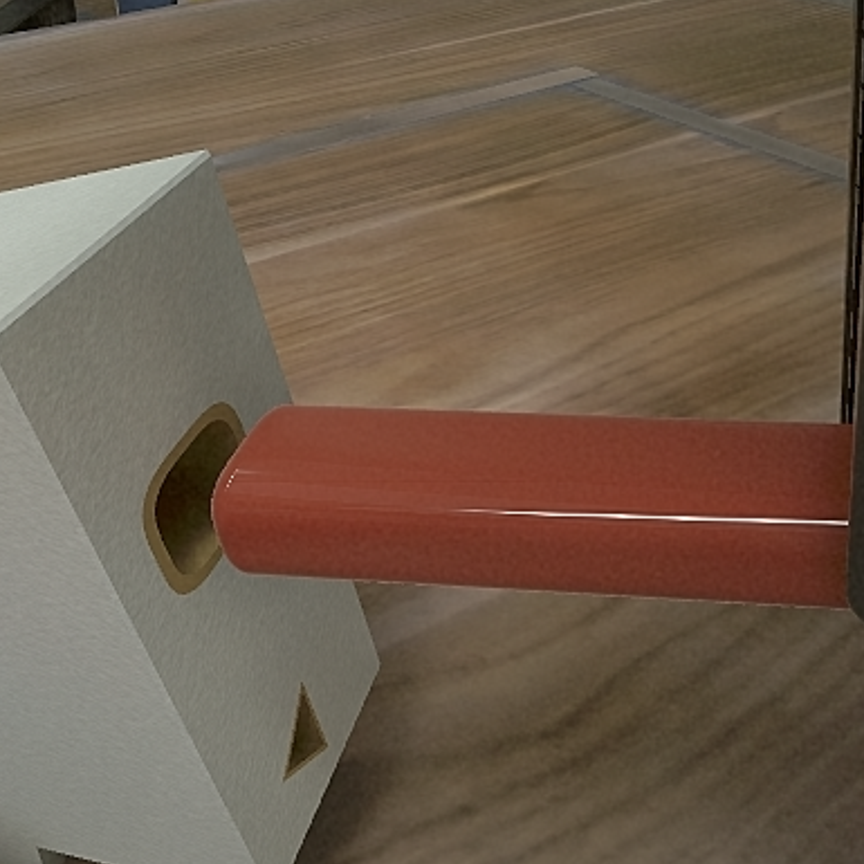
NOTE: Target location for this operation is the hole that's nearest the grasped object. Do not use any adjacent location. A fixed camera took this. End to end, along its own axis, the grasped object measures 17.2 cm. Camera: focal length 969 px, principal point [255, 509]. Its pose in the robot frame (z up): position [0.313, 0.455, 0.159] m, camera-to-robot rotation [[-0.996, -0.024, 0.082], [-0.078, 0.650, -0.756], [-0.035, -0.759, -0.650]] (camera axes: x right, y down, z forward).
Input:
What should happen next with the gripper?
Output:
Swing the grasped object's rear end 2.8° toward the top of the picture and 3.4° nearer to the camera, pivoting on its leading end. Move the grasped object 1.1 mm toward the bottom of the picture and 9.4 mm further from the camera. Then slide it straight in.
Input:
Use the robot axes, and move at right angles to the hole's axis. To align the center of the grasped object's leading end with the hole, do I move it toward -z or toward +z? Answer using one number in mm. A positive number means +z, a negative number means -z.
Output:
-6.2
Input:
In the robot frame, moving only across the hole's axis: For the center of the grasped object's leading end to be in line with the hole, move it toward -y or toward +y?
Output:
-y
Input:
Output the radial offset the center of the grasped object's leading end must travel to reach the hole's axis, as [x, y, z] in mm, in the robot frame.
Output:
[-4.1, -5.9, -6.2]
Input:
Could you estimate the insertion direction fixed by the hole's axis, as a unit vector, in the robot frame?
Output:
[0.90, -0.32, -0.29]
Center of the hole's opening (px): [205, 495]
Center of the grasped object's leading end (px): [239, 486]
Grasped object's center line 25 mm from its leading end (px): [459, 498]
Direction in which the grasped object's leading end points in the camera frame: [-0.89, -0.06, 0.45]
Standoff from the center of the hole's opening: 10.9 mm
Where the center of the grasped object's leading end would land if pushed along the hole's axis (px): [161, 486]
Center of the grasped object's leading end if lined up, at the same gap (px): [280, 496]
